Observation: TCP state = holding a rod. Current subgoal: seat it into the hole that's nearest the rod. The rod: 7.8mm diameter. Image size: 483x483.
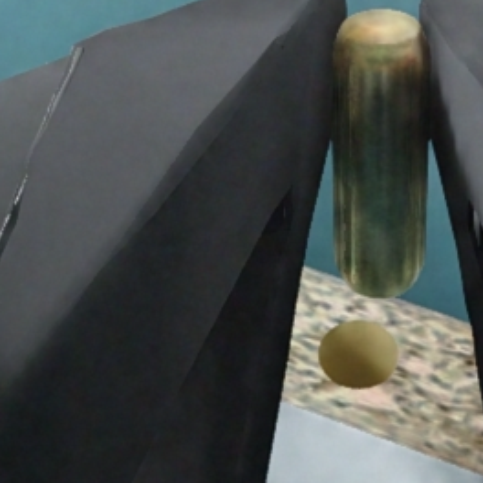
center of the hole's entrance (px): [358, 354]
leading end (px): [379, 278]
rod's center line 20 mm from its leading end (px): [380, 78]
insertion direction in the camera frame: [-0.03, 0.68, 0.73]
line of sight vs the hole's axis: 33°
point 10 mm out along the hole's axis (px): [359, 296]
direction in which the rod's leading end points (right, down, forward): [-0.01, 0.85, 0.53]
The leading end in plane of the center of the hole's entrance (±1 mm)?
no
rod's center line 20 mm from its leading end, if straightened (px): [384, 121]
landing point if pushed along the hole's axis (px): [375, 397]
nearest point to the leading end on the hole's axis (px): [359, 233]
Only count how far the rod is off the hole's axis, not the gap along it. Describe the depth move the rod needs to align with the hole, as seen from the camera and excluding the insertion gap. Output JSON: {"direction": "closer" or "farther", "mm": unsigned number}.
{"direction": "farther", "mm": 4.9}
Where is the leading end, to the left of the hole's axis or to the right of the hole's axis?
right
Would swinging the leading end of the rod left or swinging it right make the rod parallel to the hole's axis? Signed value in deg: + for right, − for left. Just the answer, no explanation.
-1
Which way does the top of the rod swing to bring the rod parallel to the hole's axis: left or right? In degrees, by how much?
right, 1°
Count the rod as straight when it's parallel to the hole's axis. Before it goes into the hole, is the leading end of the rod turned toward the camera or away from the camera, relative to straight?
toward
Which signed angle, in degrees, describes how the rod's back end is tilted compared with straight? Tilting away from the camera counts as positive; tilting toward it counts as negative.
+15°
